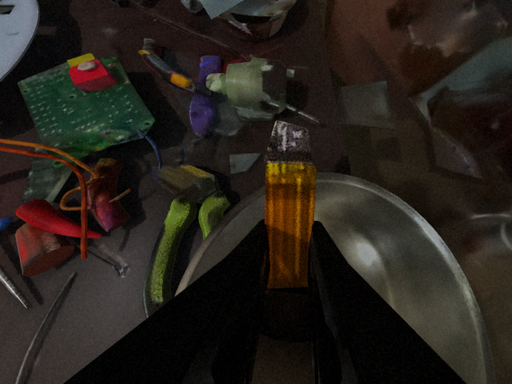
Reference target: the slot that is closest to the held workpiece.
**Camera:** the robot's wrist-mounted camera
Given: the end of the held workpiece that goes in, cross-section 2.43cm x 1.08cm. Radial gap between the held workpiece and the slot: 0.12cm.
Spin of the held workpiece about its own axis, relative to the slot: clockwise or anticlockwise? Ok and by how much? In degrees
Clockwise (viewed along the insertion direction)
6.9 deg anticlockwise
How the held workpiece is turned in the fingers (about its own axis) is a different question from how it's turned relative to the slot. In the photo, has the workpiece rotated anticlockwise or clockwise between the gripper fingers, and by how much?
It has rotated 4.3° anticlockwise between the fingers.
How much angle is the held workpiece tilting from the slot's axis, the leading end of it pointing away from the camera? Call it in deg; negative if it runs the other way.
2.7
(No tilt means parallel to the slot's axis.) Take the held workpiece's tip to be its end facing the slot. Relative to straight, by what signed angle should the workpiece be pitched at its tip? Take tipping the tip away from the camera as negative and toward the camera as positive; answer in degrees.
+2.7°
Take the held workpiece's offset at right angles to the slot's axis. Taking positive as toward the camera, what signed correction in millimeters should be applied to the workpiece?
-5 mm
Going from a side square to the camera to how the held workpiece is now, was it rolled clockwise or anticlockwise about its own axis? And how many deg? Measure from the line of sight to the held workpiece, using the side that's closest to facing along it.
4.1 deg anticlockwise
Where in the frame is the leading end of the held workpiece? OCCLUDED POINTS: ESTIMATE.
(285, 280)
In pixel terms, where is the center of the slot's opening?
(293, 283)
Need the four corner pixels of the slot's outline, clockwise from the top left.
(271, 272), (316, 277), (318, 295), (266, 290)
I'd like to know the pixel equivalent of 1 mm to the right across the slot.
1.8
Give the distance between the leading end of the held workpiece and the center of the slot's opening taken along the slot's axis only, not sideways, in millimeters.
5
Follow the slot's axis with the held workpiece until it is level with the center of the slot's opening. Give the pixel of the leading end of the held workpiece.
(285, 289)
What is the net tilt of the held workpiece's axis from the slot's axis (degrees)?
2.7
